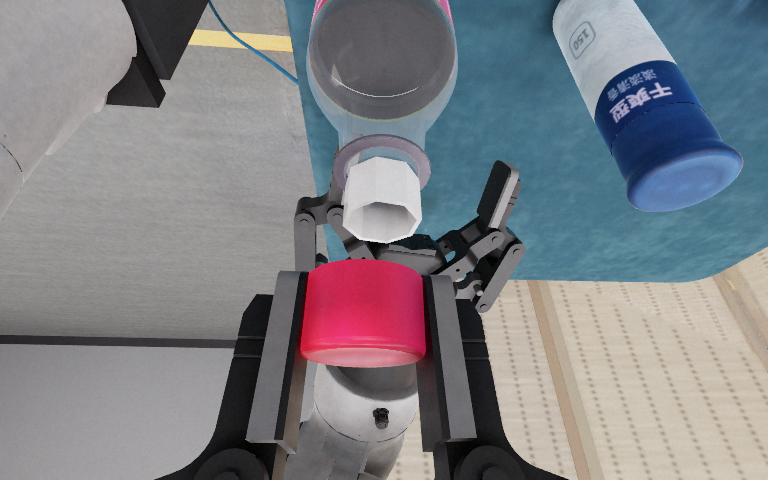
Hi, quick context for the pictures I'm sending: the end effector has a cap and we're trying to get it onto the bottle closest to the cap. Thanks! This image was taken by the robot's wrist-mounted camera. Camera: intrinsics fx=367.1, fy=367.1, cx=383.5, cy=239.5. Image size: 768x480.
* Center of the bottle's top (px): (381, 222)
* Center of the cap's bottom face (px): (365, 283)
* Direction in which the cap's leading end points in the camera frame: [0.01, -0.89, 0.46]
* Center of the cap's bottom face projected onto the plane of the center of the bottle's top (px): (367, 211)

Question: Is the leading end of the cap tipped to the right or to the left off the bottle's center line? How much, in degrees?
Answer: 0.4° right

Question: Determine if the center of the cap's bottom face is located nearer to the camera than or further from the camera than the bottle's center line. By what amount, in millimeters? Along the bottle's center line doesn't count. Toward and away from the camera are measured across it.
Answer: 5.9 mm nearer

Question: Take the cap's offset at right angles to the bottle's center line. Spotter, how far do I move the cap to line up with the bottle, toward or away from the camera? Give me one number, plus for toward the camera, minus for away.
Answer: -5.9 mm

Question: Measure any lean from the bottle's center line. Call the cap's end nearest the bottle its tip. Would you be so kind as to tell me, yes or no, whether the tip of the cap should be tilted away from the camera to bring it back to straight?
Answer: Yes

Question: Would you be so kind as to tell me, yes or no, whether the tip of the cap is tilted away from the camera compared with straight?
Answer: No

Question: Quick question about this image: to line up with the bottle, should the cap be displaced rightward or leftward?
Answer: It should be displaced rightward.

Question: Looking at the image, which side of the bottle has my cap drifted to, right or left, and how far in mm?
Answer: Left, 4.3 mm
